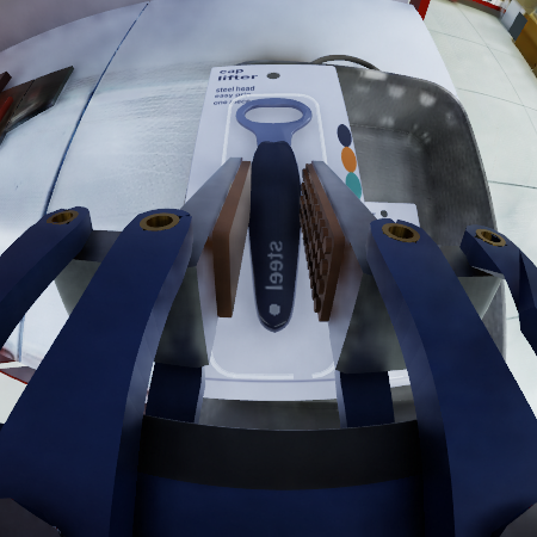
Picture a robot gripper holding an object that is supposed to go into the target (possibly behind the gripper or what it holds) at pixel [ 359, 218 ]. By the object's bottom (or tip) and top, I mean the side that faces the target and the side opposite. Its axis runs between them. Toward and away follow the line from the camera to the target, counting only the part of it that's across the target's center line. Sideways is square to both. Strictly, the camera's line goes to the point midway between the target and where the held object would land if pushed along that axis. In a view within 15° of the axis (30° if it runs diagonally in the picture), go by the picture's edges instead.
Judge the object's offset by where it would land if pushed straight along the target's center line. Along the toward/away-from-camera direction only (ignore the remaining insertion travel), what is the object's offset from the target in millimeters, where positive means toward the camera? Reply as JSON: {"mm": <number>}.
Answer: {"mm": 34}
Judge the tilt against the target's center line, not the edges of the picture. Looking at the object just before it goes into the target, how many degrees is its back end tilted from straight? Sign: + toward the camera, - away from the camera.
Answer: -4°
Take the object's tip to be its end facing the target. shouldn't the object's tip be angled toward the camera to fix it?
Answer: no
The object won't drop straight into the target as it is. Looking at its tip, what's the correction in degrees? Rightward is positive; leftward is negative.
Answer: -2°
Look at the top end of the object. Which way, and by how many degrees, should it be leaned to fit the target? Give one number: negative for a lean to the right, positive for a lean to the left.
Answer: -2°
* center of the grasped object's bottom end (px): [274, 181]
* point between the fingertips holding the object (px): [275, 191]
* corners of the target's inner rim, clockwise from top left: [224, 62], [454, 89], [495, 431], [160, 434]
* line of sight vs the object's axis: 34°
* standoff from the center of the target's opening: 74 mm
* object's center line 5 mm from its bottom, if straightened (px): [274, 174]
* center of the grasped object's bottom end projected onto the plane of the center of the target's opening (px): [275, 239]
